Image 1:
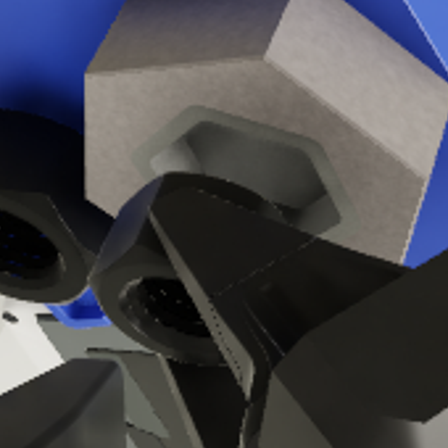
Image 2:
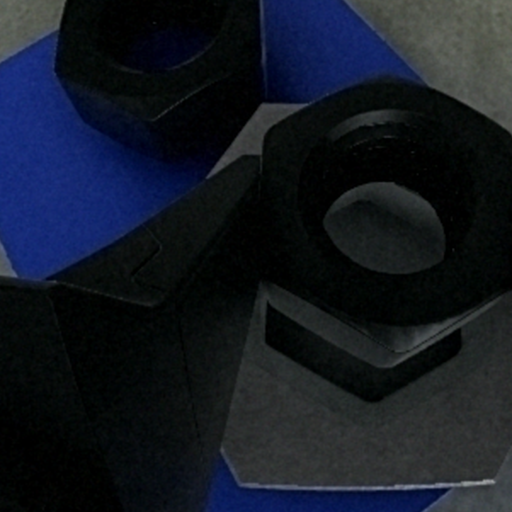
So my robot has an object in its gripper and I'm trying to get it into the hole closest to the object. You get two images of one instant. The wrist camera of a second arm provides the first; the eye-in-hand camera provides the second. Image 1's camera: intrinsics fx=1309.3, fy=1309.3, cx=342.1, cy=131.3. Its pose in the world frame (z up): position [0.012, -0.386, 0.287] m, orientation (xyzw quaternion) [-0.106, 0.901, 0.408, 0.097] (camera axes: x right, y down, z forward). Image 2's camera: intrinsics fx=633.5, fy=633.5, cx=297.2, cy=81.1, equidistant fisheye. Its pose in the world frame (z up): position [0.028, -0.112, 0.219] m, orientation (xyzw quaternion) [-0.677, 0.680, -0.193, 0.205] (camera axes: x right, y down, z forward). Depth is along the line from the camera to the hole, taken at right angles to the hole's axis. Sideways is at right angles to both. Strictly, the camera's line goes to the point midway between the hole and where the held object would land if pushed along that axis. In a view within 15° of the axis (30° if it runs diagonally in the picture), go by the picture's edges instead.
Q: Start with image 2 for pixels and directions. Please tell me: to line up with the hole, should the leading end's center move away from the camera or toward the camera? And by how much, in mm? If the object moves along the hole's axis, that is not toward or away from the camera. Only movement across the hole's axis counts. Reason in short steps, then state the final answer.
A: Image 2: leading end at [380, 246], hole at [370, 282]
Image 1: leading end at [215, 227], hole at [245, 191]
Let g be the gap along the axis, d the offset away from image 2's camera, and s the offset to the right in image 2
s ≈ -0.4 mm
In image 2 it looks 6.9 mm out along the axis: 0.27 g + 0.96 d + 0.01 s = 6.9
In image 1 it looks 11.0 mm out along the axis: 0.8 g - 0.1 d - 0.58 s = 11.0
Solving: g = 13.9 mm, d = 3.3 mm
So: toward, 3.3 mm
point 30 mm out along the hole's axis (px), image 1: [206, 285]
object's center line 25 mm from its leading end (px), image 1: [182, 310]
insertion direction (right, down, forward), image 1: [0.26, -0.72, 0.65]
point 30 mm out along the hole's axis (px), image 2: [386, 236]
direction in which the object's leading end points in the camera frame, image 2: [0.02, 0.53, 0.85]
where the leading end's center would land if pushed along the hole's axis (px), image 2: [373, 266]
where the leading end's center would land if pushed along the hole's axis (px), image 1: [233, 185]
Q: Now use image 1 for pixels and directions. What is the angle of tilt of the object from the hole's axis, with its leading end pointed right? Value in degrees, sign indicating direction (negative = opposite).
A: -1
